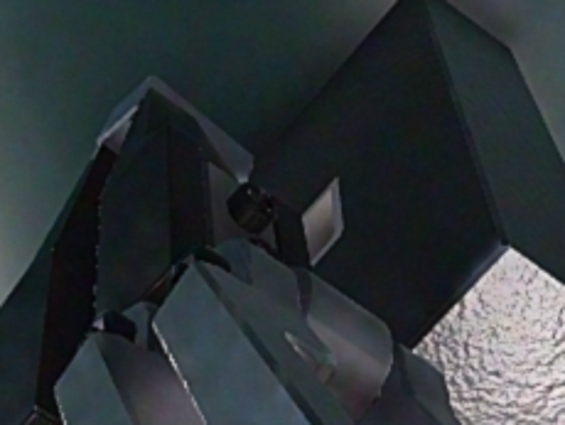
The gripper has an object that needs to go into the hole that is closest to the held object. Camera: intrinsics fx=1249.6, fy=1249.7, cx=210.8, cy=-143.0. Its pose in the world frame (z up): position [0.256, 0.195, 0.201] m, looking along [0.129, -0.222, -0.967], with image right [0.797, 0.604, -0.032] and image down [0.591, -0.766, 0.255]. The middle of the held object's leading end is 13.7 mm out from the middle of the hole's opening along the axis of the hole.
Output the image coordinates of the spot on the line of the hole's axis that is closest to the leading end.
(224, 194)

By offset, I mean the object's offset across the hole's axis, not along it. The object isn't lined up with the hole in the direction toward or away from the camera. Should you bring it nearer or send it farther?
Farther

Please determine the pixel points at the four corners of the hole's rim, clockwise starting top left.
(330, 189), (335, 234), (268, 308), (268, 259)

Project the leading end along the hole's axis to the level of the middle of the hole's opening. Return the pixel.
(304, 248)

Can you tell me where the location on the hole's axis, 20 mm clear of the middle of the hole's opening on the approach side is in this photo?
(189, 170)

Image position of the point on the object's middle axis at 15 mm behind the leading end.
(148, 129)

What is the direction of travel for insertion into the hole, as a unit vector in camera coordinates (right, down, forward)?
[0.80, 0.59, 0.13]

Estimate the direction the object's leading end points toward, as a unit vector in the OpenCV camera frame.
[0.76, 0.64, 0.10]

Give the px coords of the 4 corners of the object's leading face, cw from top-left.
(213, 194), (257, 159), (244, 195), (199, 231)

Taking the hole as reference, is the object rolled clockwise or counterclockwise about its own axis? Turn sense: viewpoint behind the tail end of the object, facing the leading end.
clockwise

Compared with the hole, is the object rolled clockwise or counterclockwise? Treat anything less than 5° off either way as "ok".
clockwise

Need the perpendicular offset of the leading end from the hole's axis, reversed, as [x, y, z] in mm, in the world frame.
[0.0, -1.0, -1.4]

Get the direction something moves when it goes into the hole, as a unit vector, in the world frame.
[1.00, 0.00, 0.00]

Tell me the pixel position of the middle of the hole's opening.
(300, 247)

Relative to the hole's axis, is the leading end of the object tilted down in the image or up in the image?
down

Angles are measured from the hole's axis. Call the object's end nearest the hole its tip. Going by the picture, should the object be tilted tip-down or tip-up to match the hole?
tip-up

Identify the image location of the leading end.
(228, 195)

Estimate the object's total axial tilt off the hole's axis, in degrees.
4°
